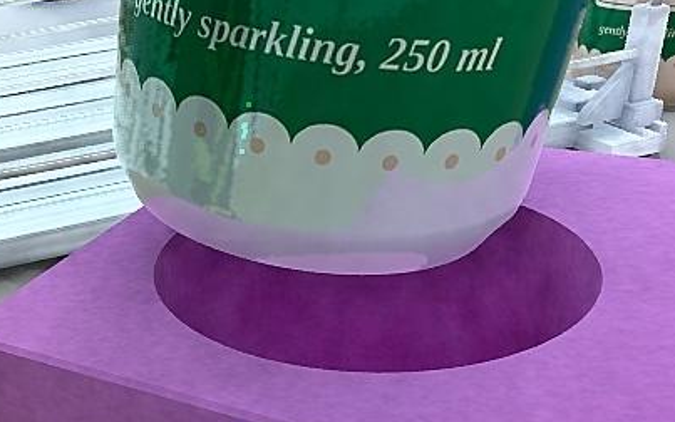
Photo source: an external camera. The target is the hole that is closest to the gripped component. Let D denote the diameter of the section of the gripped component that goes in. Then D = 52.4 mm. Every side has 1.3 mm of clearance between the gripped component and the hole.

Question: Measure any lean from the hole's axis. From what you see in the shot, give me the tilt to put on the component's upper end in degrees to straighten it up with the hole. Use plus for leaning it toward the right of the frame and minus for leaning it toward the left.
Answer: -9°
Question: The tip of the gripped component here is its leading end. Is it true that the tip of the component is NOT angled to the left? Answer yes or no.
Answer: no
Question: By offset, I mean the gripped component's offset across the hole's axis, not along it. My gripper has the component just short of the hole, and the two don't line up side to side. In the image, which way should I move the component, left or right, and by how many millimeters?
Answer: Right, 7.8 mm
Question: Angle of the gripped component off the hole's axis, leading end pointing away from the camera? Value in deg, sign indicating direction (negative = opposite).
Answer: 1
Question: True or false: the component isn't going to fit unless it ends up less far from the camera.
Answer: True
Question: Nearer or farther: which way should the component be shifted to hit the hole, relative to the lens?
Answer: Nearer
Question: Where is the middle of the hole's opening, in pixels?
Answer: (366, 260)
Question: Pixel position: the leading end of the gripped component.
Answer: (307, 194)
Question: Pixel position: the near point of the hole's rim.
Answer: (370, 372)
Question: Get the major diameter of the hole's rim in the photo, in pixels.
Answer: 449 px
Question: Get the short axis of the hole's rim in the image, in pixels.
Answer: 190 px
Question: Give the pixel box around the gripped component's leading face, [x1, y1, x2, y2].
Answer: [128, 128, 492, 280]
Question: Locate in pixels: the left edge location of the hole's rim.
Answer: (156, 260)
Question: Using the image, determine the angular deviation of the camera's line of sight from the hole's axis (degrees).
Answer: 65 degrees
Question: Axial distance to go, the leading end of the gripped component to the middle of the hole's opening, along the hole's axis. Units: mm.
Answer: 6.7 mm
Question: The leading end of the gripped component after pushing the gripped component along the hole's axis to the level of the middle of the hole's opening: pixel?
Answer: (306, 241)
